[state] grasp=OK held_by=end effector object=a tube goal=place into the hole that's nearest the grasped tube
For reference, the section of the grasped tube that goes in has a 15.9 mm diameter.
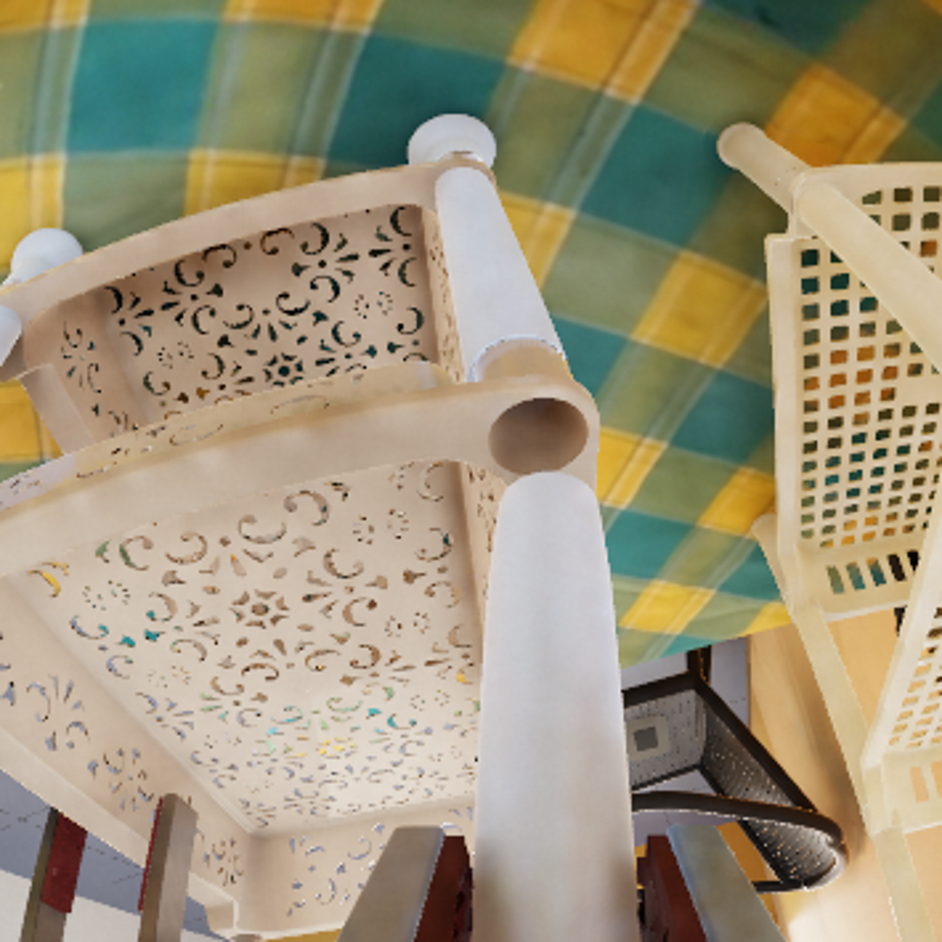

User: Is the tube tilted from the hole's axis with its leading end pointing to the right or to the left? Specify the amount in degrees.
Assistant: Right, 8 degrees

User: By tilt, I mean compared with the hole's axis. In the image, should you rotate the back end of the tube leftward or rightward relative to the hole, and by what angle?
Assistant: Rightward, 8°

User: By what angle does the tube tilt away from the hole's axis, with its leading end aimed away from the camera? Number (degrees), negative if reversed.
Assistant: 6

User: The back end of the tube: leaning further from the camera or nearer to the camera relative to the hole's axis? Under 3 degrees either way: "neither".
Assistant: Nearer

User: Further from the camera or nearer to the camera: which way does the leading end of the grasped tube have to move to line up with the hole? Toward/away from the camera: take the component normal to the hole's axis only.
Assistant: Nearer

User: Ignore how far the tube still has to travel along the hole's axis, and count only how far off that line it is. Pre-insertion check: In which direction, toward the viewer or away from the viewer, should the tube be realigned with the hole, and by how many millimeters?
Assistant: Toward the viewer, 3.7 mm

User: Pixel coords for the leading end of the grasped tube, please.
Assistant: (548, 508)

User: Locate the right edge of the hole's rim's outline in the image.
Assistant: (588, 426)

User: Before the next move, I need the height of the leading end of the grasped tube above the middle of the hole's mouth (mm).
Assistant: 13.2 mm

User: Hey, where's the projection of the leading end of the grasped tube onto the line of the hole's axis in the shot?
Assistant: (551, 490)

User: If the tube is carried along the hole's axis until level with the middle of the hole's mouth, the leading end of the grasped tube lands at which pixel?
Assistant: (535, 456)

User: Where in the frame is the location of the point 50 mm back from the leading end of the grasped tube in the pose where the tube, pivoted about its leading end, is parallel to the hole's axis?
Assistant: (619, 807)
